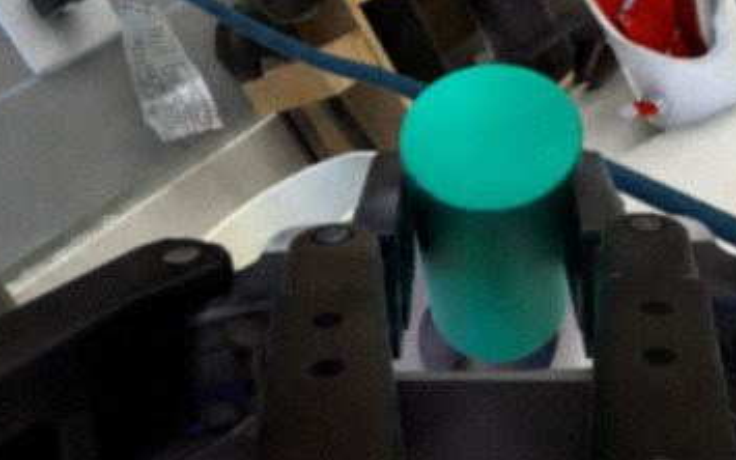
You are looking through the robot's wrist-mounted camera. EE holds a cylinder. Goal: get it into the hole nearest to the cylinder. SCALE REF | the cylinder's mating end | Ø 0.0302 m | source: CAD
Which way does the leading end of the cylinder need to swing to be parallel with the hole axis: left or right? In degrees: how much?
Right, 6 degrees
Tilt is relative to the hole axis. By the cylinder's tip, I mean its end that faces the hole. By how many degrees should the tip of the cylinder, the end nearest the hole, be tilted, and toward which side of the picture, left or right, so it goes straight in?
6° to the right
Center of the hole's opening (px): (487, 332)
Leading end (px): (499, 296)
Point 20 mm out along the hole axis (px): (473, 296)
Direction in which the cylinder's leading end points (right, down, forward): [0.03, 0.62, 0.78]
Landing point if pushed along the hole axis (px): (508, 322)
